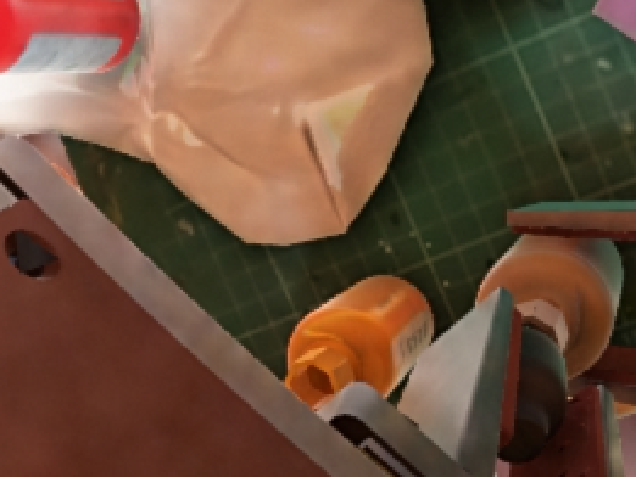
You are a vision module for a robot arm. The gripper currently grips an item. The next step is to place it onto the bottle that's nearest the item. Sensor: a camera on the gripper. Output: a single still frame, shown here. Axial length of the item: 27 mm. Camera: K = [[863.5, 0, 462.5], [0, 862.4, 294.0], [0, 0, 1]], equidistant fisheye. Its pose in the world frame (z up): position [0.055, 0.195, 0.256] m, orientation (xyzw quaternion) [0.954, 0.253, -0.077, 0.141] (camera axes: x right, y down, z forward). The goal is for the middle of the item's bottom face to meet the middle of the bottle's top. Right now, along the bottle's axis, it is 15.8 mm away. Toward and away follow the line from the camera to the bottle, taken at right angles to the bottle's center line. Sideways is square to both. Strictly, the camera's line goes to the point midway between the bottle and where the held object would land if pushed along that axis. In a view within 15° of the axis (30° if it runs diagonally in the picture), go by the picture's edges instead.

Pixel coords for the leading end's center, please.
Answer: (516, 370)
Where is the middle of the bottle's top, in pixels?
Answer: (527, 348)
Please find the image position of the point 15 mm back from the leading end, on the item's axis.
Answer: (516, 406)
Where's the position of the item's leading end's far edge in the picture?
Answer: (495, 409)
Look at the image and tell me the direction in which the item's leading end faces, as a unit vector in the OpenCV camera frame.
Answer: [0.05, -0.36, 0.93]
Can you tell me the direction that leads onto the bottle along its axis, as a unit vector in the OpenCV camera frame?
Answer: [0.22, -0.23, 0.95]
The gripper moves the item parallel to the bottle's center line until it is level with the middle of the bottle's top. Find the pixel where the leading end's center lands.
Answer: (528, 347)
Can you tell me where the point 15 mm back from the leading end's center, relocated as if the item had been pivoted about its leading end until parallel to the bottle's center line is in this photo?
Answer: (503, 396)
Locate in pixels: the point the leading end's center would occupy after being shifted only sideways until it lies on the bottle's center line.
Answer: (515, 371)
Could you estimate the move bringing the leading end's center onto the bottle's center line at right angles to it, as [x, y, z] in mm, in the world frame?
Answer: [0.0, -0.4, 0.0]
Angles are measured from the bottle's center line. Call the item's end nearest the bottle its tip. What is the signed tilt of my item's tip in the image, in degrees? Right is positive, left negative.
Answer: -12°
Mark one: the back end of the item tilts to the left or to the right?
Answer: right
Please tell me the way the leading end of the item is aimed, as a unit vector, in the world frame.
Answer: [-0.21, 0.04, -0.98]
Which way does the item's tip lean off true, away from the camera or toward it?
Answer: Toward
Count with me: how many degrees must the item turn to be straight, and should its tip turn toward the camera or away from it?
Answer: 3 degrees, away from the camera.
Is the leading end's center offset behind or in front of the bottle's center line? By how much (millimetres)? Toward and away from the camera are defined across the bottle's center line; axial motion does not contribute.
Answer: 0 mm
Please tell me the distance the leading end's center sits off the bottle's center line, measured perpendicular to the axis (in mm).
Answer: 0 mm
